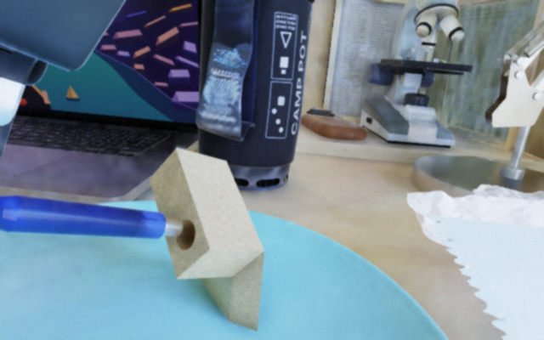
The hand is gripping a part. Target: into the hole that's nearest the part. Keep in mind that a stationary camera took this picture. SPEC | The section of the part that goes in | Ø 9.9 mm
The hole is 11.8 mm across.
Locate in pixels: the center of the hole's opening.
[185, 234]
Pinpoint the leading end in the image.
[179, 227]
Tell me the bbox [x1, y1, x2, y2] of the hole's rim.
[176, 219, 195, 250]
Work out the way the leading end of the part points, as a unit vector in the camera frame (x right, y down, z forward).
[0.64, 0.18, 0.75]
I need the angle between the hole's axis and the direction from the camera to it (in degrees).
53°
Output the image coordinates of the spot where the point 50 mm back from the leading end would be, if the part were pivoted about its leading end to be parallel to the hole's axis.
[32, 216]
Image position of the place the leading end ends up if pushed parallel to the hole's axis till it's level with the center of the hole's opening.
[183, 227]
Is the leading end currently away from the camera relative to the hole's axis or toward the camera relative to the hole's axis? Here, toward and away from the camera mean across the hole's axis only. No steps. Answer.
away
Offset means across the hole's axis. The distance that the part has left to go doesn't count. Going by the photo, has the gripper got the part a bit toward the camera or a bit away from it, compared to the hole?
A bit away from the camera, 1.8 mm.
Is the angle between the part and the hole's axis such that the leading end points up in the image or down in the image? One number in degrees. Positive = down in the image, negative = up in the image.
0
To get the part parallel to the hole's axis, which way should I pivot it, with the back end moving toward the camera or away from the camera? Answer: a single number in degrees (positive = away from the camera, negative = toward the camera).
0
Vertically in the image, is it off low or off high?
High
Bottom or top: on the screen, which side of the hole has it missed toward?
top
